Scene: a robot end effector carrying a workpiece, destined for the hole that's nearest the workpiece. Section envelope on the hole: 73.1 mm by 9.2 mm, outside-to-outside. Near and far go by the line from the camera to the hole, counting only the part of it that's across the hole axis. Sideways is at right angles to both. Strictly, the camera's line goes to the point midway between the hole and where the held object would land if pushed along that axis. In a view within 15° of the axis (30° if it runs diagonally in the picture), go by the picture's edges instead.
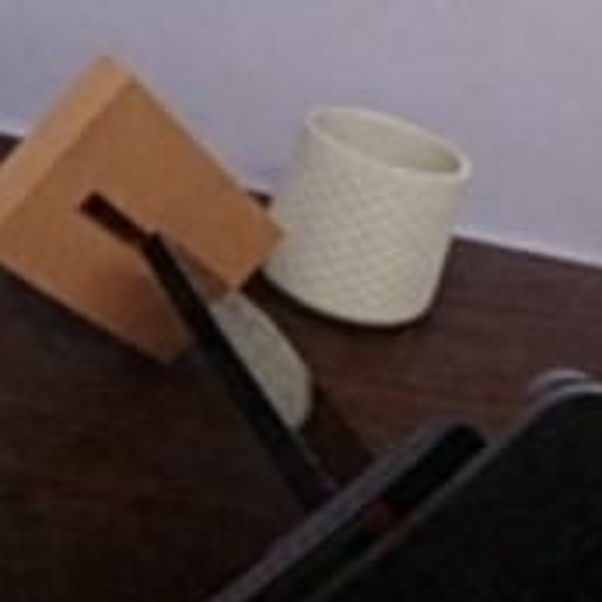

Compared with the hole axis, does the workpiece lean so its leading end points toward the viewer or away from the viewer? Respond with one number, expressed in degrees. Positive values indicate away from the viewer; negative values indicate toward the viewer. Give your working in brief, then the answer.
If it were straight, the workpiece would be seen about 50° from end-on
It's seen about 44° from end-on
Its tail end leans 50 - 44 = 6° toward the viewer, so its leading end points away from the viewer
So: 6
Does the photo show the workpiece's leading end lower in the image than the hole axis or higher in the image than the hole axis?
higher
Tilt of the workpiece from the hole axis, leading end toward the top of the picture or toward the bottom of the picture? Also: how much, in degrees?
8 degrees up
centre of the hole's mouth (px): (146, 247)
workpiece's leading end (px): (203, 277)
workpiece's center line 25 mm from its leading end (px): (234, 322)
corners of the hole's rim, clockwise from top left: (94, 189), (205, 279), (190, 296), (75, 210)
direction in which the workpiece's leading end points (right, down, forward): [-0.41, -0.44, 0.80]
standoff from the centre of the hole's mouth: 28.5 mm
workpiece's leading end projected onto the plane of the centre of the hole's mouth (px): (160, 236)
